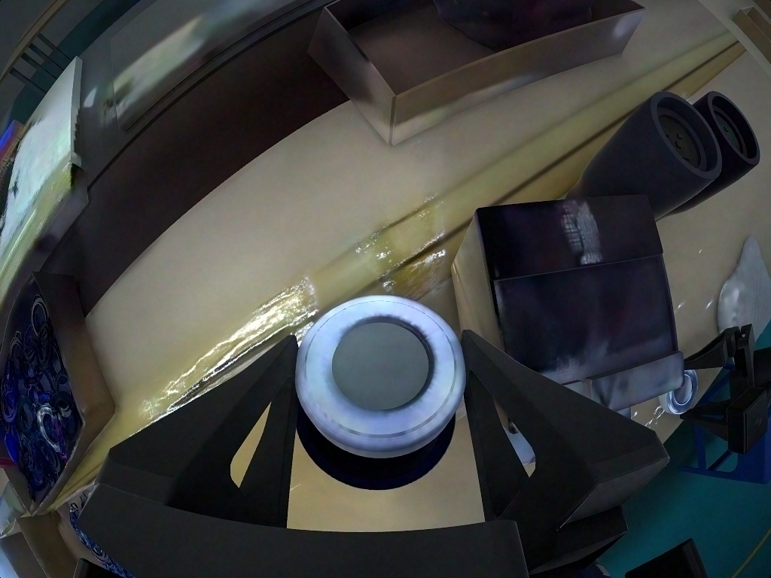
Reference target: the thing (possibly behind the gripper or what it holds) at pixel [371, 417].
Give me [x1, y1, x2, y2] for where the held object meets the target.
[240, 180, 570, 510]
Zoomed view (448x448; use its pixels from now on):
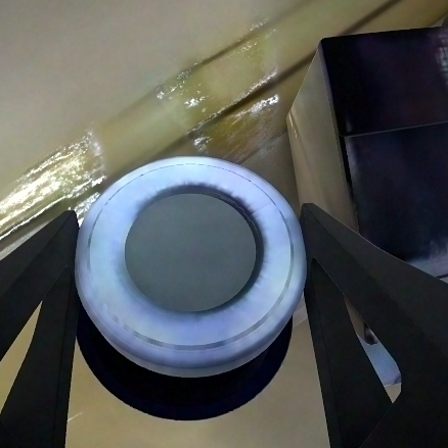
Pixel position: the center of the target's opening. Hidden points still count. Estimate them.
[178, 322]
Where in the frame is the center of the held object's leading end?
[190, 270]
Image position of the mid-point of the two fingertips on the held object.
[189, 226]
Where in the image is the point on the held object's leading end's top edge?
[191, 181]
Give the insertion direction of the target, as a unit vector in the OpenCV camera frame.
[0.09, 0.15, 0.98]
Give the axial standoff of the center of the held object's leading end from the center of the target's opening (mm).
21.2
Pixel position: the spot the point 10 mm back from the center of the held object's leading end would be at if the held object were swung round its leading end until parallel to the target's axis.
[186, 275]
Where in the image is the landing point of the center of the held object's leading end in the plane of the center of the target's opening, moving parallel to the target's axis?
[197, 262]
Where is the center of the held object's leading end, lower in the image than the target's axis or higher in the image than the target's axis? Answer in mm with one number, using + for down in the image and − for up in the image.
-20.0
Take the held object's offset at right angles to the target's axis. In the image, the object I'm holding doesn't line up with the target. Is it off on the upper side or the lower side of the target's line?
upper
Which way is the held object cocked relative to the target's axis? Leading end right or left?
Left
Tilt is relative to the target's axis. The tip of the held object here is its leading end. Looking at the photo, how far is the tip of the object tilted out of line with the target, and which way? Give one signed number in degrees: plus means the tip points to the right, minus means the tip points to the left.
-5°
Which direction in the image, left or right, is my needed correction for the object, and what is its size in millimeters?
Left, 6.2 mm
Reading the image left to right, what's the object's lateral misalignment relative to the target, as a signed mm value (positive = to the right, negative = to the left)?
+6.2 mm
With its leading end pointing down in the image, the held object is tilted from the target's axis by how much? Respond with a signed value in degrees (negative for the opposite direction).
29
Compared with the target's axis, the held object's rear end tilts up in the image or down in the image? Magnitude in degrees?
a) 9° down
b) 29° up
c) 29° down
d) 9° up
b
